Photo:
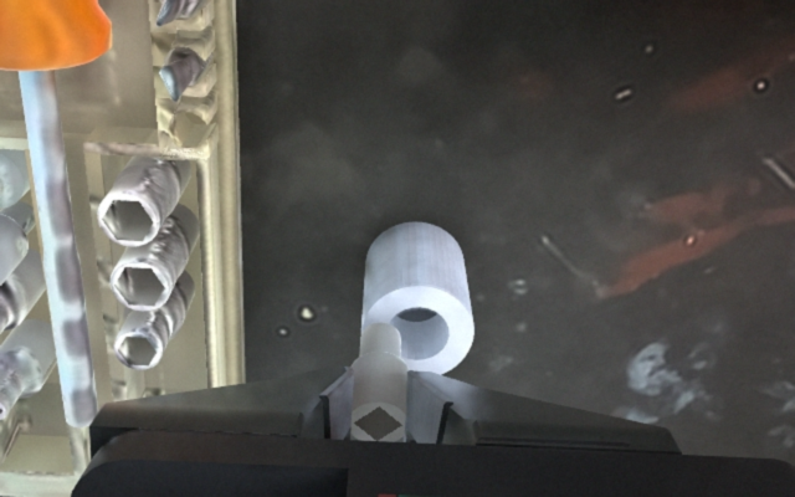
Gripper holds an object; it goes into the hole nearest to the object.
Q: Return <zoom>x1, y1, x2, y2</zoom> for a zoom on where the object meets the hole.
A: <zoom>280, 220, 520, 460</zoom>
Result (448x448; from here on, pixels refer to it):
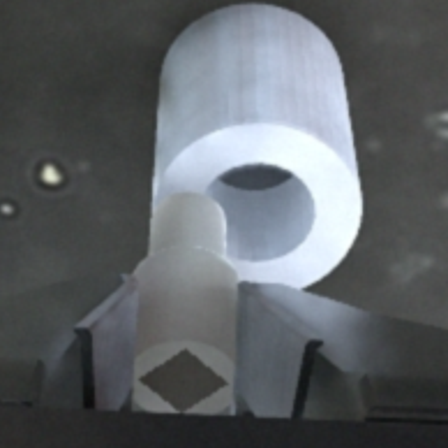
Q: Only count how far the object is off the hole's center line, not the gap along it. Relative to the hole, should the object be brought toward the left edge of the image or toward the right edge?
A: It should be brought toward the right edge.
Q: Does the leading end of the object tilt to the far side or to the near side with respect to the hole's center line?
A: Near side
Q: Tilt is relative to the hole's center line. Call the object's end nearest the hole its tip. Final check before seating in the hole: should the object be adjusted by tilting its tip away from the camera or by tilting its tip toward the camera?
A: It should be adjusted by tilting its tip 6.3° away from the camera.
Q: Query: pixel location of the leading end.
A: [188, 218]
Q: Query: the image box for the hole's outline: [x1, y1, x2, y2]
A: [198, 163, 315, 261]
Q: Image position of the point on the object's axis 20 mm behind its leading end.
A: [184, 345]
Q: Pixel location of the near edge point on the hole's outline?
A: [257, 163]
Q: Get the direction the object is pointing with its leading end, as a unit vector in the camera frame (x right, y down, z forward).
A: [0.00, -0.56, 0.83]
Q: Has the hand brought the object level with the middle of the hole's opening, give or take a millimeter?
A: Yes
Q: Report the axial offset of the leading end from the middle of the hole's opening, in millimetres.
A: 0 mm
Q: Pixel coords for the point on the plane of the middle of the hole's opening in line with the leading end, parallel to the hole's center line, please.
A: [188, 216]
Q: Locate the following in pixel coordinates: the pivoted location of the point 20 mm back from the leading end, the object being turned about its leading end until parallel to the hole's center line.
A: [185, 329]
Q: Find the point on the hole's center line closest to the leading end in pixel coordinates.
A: [257, 215]
